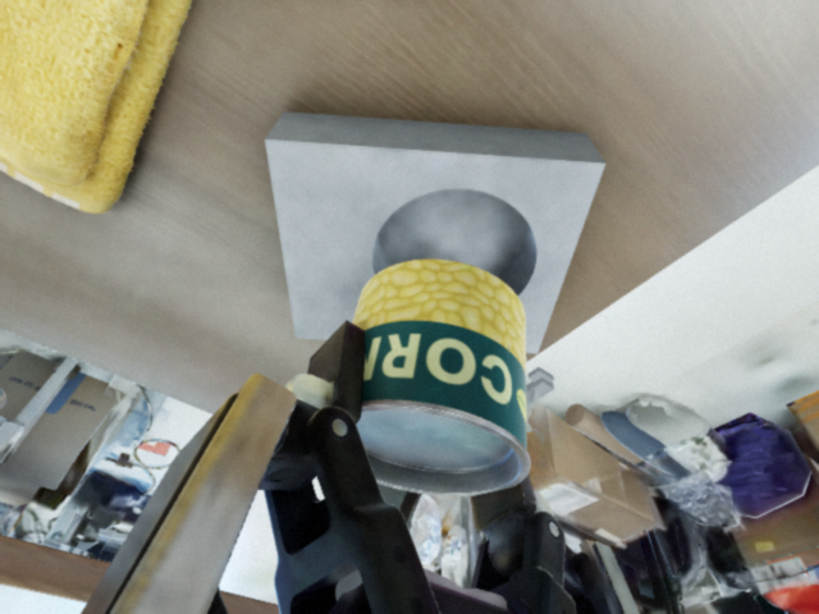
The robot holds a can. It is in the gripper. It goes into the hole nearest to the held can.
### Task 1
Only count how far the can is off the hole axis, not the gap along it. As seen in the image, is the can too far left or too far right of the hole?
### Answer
Too far left
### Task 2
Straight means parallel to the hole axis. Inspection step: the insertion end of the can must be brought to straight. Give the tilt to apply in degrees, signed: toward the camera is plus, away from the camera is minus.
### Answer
-7.7°
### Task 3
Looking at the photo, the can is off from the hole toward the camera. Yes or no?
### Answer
No
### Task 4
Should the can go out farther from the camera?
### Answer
No
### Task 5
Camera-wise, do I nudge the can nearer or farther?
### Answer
nearer
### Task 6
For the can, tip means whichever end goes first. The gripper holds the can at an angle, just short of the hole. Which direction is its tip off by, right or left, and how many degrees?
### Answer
Right, 7.5 degrees
